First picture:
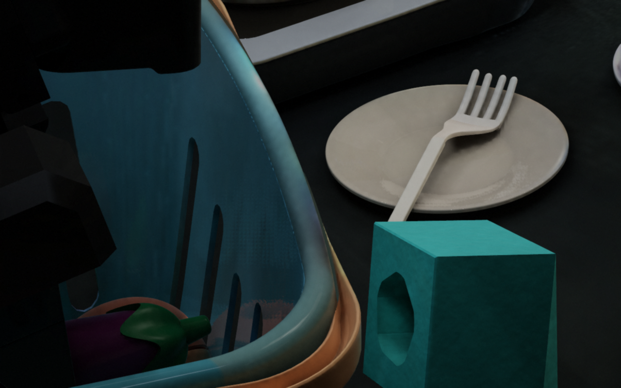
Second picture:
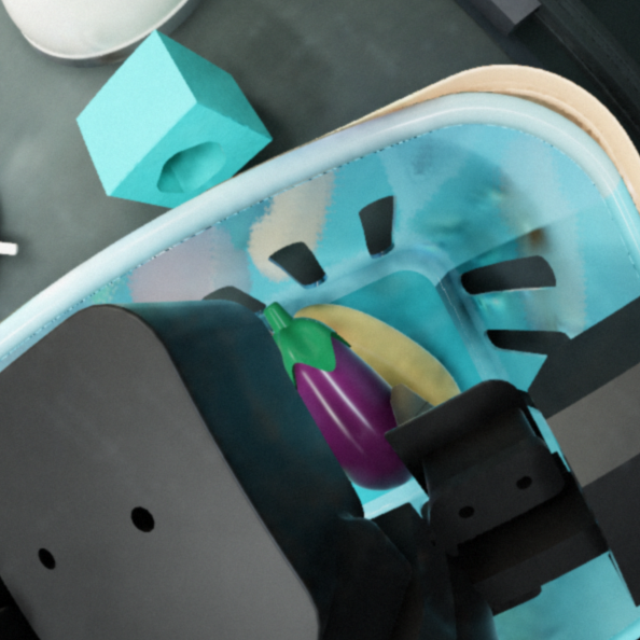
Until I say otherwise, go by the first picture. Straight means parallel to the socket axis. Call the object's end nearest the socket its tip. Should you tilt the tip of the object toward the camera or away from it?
away
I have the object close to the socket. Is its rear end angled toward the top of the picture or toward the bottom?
Bottom
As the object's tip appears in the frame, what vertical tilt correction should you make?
Tip tilted down
